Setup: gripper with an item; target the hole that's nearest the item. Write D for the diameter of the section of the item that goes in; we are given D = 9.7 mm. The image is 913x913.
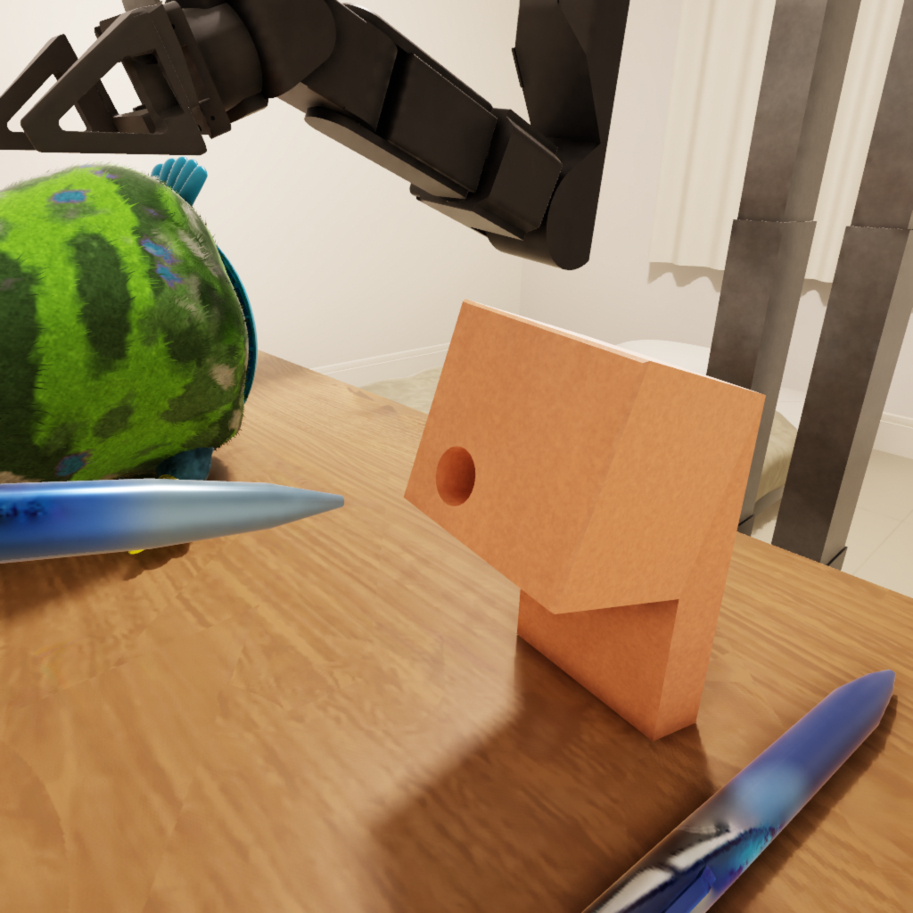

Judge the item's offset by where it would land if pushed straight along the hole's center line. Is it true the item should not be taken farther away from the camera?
No
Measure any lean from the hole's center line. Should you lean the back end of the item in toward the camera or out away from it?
toward
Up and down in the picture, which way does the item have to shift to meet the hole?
Up
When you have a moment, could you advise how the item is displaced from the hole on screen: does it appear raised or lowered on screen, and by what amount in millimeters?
Lowered, 5.7 mm
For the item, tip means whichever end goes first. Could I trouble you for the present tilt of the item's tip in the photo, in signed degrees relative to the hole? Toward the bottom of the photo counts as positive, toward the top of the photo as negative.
-5°
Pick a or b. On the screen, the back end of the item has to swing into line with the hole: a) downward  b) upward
b
